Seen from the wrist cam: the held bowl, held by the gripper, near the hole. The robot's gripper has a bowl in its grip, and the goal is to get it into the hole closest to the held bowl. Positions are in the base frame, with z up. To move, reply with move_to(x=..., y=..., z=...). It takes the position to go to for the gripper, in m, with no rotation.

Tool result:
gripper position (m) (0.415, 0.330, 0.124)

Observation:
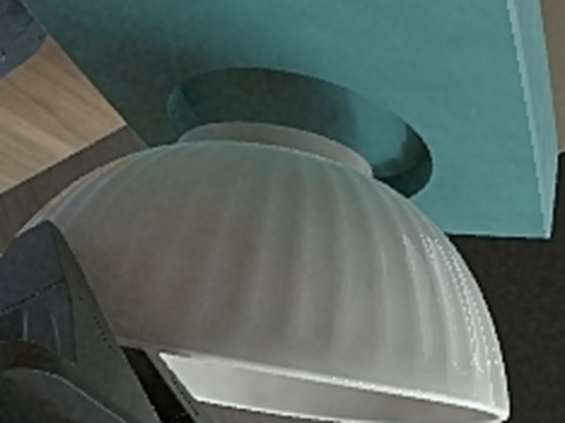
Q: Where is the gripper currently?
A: (0.415, 0.330, 0.124)
